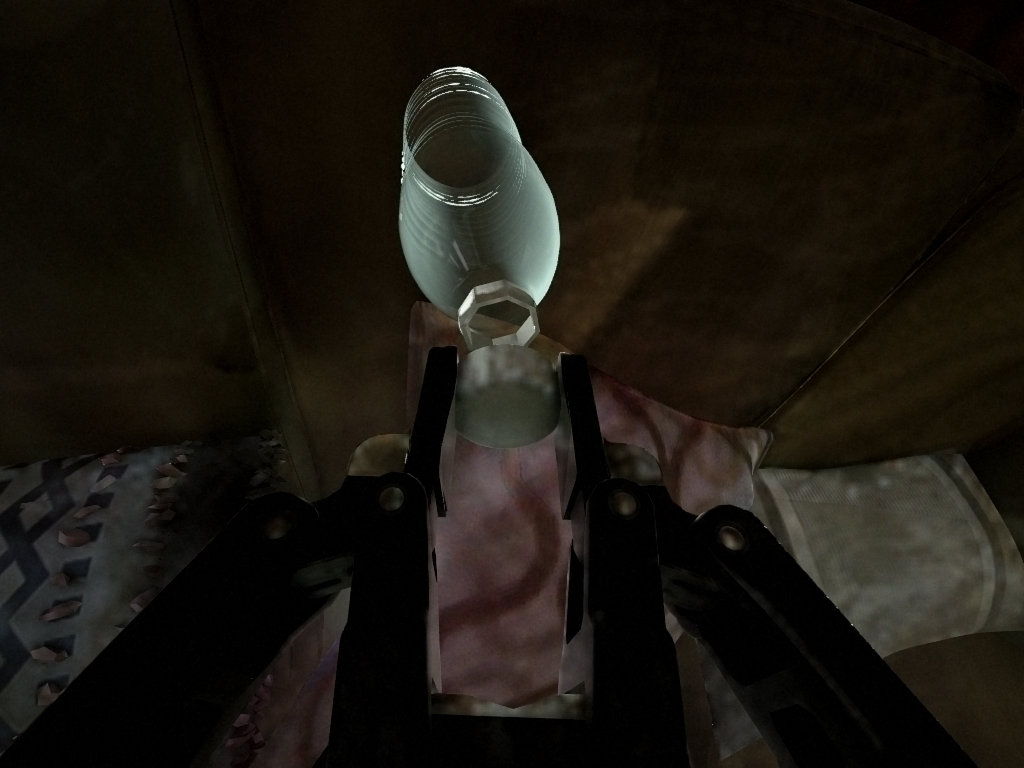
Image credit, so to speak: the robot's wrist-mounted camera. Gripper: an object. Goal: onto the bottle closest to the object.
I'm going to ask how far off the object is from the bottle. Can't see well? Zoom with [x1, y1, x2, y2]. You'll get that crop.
[410, 230, 630, 450]
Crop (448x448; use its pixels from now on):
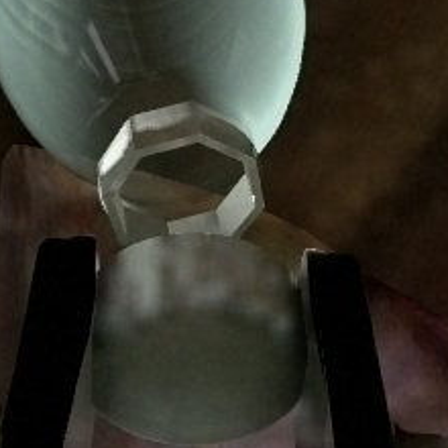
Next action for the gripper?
Swing the object's back end 7 deg right, pivoting on its leading end. Move the object 1.8 mm right and 1.8 mm closer to the camera. Then push it straight on.
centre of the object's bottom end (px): [193, 313]
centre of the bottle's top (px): [185, 203]
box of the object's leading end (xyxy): [82, 230, 303, 383]
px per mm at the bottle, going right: 6.7
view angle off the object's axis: 47 deg
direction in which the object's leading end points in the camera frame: [-0.01, -0.73, 0.69]
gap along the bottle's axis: 20.6 mm
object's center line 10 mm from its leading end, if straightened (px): [204, 371]
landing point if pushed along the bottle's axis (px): [175, 214]
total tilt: 8 deg
